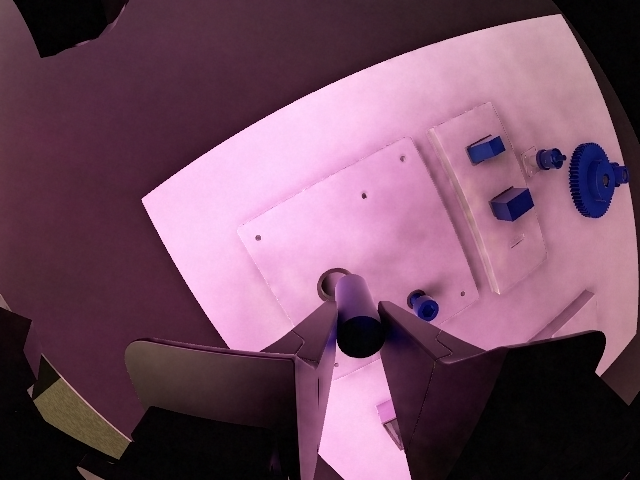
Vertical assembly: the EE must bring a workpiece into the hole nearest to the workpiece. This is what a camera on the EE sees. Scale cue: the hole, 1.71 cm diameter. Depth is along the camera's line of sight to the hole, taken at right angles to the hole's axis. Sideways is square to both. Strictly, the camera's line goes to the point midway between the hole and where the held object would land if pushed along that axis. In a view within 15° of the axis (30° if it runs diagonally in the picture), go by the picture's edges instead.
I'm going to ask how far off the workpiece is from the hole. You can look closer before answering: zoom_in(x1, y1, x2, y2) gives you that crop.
zoom_in(290, 230, 410, 350)
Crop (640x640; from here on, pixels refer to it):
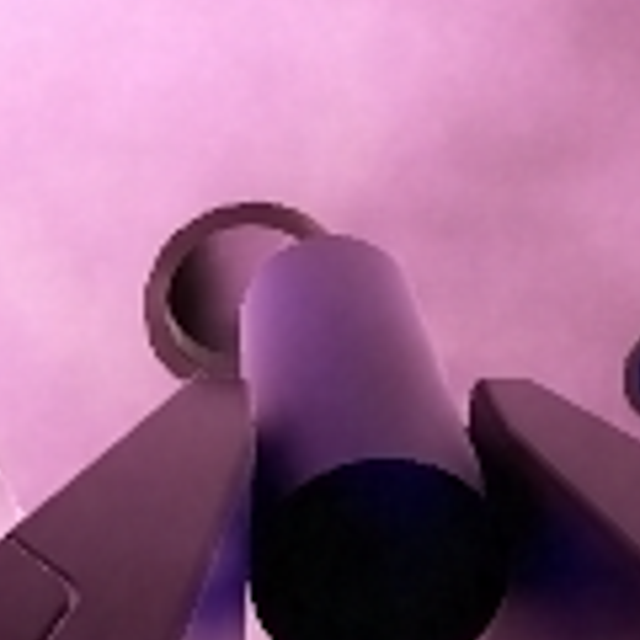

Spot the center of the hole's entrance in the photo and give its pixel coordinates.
(248, 304)

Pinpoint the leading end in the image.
(329, 317)

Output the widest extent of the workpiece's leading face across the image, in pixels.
177

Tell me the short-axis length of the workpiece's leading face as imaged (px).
165

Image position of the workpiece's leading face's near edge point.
(299, 238)

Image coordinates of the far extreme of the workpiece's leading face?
(357, 394)

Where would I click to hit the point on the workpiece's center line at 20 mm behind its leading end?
(346, 400)

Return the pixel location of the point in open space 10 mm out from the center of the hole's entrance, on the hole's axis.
(257, 335)

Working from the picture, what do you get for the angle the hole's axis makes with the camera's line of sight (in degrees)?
19

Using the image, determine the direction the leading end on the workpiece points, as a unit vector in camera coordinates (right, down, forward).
[0.04, -0.16, 0.99]

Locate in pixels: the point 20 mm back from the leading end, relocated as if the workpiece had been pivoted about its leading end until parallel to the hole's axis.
(365, 396)

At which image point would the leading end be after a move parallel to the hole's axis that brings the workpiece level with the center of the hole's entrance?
(300, 254)

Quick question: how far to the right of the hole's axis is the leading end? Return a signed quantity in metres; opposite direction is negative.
0.0069

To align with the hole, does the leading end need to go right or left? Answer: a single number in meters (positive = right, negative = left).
-0.0069

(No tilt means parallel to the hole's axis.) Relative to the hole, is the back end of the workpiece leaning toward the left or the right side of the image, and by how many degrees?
Toward the left side, 4 degrees

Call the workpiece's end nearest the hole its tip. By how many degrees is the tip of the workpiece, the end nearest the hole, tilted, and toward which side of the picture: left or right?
4° to the right

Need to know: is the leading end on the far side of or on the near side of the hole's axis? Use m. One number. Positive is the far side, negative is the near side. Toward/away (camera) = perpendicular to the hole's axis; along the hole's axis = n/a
-0.0032

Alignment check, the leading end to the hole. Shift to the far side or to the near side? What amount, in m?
0.0032 m to the far side
